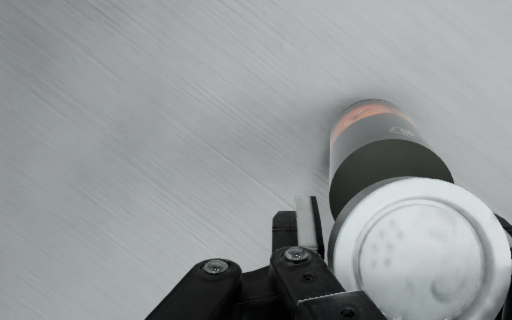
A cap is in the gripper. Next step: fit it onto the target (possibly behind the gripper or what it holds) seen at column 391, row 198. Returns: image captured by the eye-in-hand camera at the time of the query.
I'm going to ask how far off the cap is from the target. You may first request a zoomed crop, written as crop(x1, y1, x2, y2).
crop(232, 40, 512, 320)
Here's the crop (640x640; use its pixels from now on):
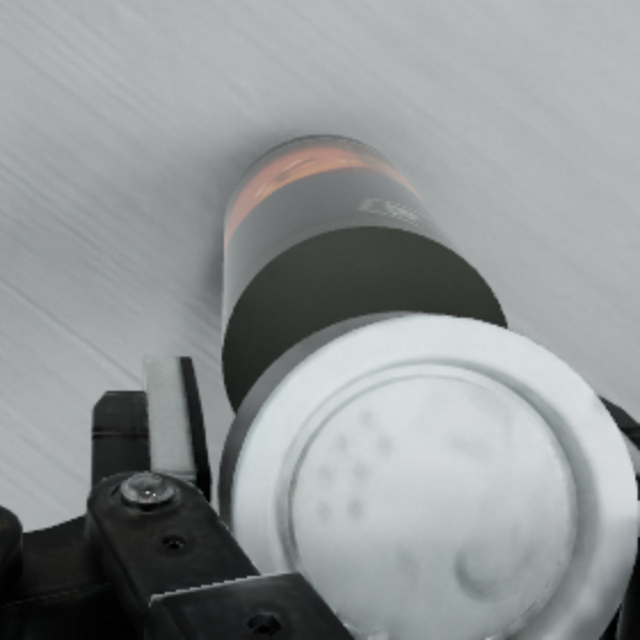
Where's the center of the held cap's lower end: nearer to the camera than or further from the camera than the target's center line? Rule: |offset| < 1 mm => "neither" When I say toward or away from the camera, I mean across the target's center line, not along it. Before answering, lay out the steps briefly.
Leading end at (401, 493), target at (364, 363)
Gap along the axis ≈ 39.9 mm
Pushed straight on, it lands at (363, 366)
Its miss has a component of 3.1 px further from the camera
Scale that way ≈ 6.59 px/mm
Offset = 3.1 / 6.59 = 0.5 mm
Answer: neither
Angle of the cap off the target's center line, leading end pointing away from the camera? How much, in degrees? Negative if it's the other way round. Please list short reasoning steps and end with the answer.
Leading end at (401, 493)
10 mm back along its center line: (426, 513)
If it were straight, that would be at (414, 538)
The difference has a component of 19.6 px nearer to the camera
At about 8.92 px/mm, that's 19.6 / 8.92 = 2.2 mm
Its back end leans asin(2.2 / 10) = 13° that way, so its leading end points further from the camera
Answer: 13
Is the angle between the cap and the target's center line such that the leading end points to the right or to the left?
left
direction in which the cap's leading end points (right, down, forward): [0.03, -0.01, 1.00]
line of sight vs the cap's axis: 18°
